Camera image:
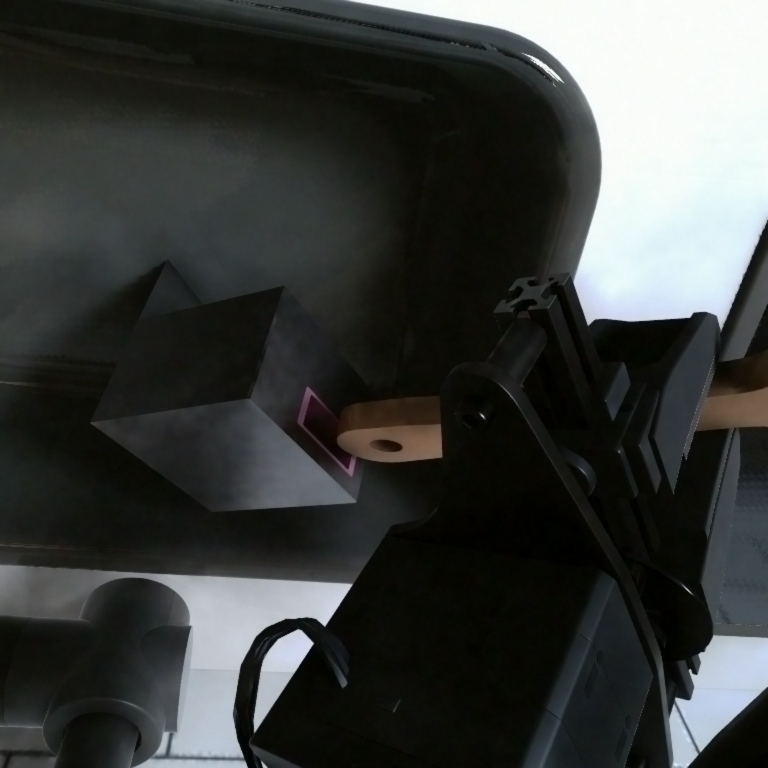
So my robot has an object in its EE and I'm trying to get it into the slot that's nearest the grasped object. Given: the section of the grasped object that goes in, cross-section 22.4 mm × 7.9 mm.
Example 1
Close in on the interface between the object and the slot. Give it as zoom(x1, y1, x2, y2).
zoom(260, 300, 480, 520)
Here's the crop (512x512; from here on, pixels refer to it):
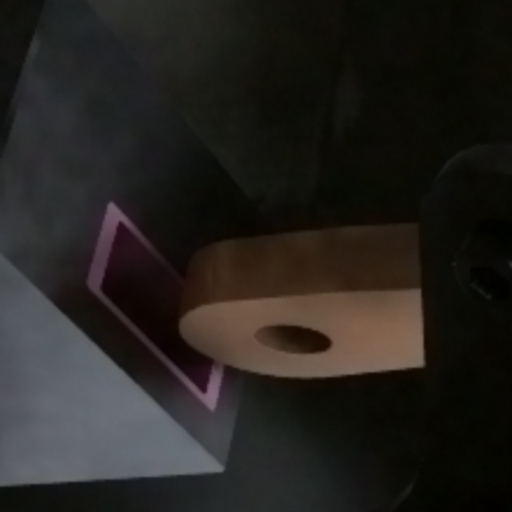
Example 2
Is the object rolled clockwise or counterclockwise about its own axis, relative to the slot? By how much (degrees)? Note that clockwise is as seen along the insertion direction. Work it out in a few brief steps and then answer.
Across its leading end, its midline runs from (194, 350) to (205, 288)
Matched to the slot, that would run from (191, 348) to (207, 290)
So it's rolled about 8° counterclockwise
Final answer: Counterclockwise, 8 degrees
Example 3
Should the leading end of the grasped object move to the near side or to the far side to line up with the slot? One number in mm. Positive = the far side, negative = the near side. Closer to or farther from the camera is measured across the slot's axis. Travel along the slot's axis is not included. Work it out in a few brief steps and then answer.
Leading end at (199, 319), slot at (163, 309)
Gap along the axis ≈ 1.7 mm
Pushed straight in, it lands at (187, 320)
Its miss has a component of 22.2 px to the far side
Scale that way ≈ 4.56 px/mm
Offset = 22.2 / 4.56 = 4.9 mm
Final answer: -4.9
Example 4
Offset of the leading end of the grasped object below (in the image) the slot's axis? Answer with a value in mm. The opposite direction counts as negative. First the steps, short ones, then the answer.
Leading end at (199, 319), slot at (163, 309)
Gap along the axis ≈ 1.7 mm
Pushed straight in, it lands at (187, 320)
Its miss has a component of 13.3 px toward the bottom of the picture
Scale that way ≈ 8.63 px/mm
Offset = 13.3 / 8.63 = 1.5 mm
Final answer: +1.5
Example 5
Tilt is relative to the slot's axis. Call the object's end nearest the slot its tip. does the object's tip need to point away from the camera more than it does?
no
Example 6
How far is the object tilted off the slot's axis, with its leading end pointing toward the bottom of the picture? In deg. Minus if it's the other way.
0
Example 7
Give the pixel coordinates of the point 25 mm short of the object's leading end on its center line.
(386, 298)
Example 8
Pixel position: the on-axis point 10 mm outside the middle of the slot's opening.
(238, 301)
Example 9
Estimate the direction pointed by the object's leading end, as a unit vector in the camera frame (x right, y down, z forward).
[-0.84, 0.13, 0.52]
